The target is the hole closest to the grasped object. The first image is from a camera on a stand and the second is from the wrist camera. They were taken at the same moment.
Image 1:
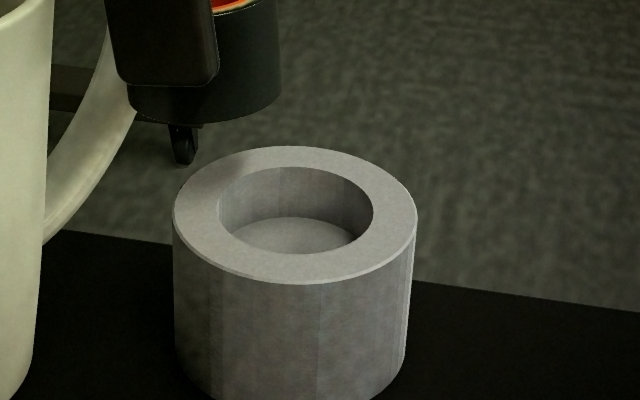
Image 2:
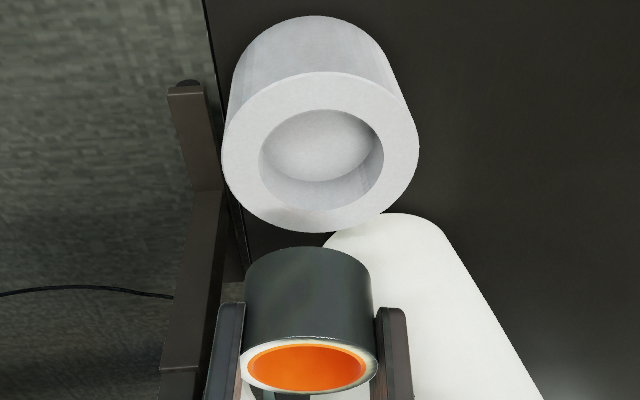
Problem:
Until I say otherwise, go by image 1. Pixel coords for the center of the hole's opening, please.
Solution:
[295, 208]

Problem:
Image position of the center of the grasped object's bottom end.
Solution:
[205, 91]

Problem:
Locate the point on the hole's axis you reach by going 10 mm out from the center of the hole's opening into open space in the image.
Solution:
[296, 172]

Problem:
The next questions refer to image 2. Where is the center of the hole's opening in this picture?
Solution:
[321, 164]

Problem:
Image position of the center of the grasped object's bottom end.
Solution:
[307, 283]

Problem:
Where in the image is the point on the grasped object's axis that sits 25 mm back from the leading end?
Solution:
[306, 369]

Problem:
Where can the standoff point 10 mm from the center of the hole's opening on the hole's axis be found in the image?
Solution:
[324, 186]

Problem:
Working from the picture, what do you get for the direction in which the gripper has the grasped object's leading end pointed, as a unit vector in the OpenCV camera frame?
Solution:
[-0.01, -0.74, 0.67]

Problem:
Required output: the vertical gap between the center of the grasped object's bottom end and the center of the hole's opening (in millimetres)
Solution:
24.9 mm

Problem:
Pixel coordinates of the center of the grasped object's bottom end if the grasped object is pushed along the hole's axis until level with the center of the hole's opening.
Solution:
[304, 222]

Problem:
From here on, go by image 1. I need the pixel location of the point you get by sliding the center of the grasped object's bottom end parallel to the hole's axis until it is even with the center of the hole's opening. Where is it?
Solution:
[206, 181]

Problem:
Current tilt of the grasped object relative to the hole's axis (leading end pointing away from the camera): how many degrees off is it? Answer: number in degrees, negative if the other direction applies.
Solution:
-5

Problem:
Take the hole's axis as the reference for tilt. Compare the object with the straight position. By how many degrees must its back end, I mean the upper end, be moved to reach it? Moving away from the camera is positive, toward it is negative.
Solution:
-5°

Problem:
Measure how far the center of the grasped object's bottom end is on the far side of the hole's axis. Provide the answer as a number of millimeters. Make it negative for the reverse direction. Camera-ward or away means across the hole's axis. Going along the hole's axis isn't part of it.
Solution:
11.1

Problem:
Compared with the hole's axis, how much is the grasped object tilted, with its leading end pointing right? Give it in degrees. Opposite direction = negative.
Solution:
5
